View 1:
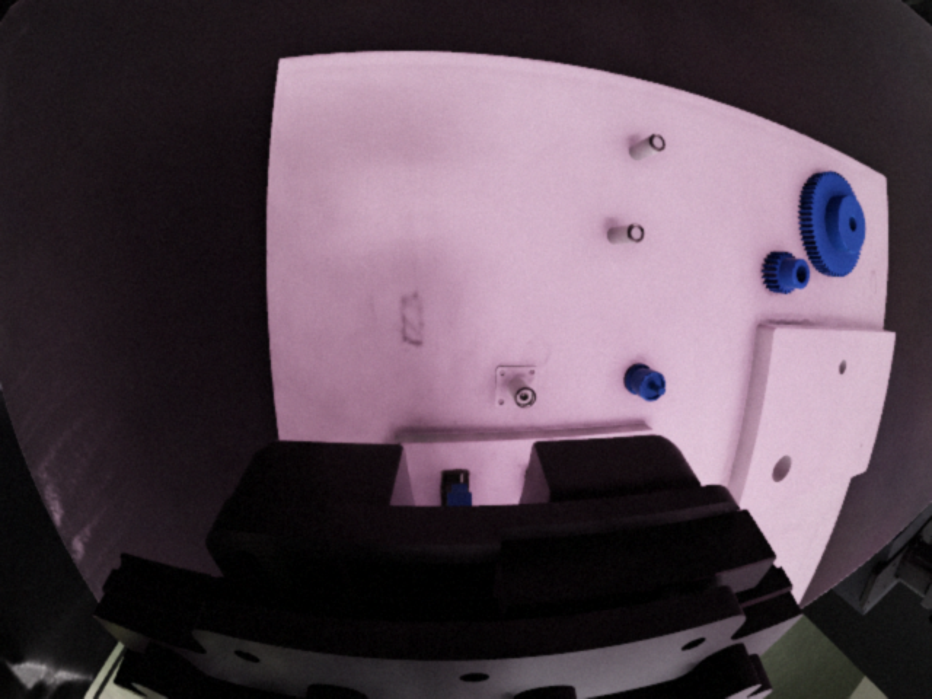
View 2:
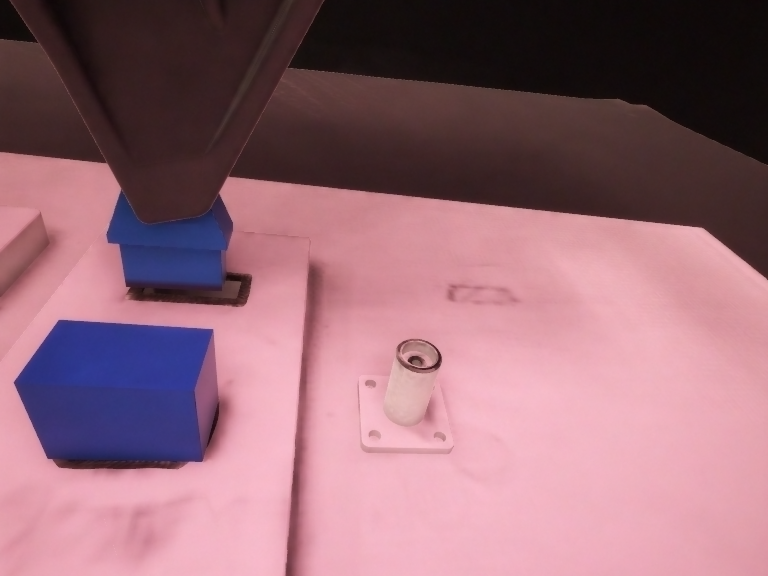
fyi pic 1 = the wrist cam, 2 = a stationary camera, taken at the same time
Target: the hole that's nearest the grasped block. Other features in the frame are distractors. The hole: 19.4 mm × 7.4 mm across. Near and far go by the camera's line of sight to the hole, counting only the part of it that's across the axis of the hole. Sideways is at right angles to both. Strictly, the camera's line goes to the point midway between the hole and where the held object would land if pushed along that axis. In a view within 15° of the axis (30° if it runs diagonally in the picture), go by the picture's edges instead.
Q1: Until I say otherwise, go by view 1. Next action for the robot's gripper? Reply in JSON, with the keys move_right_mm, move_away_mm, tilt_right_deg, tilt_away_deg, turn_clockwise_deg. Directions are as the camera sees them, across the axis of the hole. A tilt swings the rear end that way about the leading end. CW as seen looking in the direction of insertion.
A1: {"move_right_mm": -1.6, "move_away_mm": -2.7, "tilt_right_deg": 5, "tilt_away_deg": 1, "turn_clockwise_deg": 3}
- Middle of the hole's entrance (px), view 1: [454, 493]
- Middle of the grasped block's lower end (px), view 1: [460, 501]
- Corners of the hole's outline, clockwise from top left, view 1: [445, 474], [463, 473], [463, 512], [446, 513]
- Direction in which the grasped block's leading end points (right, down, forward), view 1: [-0.03, -0.19, 0.98]
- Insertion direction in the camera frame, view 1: [-0.11, -0.19, 0.98]
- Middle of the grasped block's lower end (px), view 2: [178, 281]
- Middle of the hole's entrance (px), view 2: [193, 285]
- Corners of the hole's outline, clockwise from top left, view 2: [151, 272], [242, 278], [237, 299], [140, 292]
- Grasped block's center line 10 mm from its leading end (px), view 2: [174, 238]
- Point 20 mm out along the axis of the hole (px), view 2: [185, 201]
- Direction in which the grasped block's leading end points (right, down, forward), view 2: [-0.15, 0.85, 0.51]
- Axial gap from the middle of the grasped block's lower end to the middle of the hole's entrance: 2.4 mm
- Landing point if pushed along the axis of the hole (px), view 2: [179, 290]
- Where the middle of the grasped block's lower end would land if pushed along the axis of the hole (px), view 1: [459, 498]
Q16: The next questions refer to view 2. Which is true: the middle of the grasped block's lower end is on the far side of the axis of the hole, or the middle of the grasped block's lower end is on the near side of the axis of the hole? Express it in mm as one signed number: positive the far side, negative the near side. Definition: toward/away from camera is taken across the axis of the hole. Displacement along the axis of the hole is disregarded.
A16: -1.3
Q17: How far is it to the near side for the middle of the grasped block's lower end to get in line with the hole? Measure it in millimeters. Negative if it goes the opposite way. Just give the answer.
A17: -1.3
